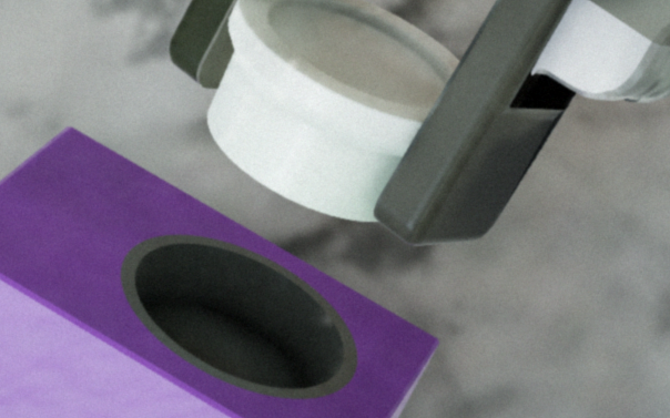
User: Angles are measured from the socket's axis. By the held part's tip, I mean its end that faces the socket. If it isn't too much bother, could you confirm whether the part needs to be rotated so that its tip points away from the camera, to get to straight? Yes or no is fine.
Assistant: Yes

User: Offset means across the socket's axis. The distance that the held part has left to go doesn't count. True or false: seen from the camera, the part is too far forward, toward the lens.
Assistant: False

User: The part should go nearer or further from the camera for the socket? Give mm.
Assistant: Nearer, 5.4 mm.
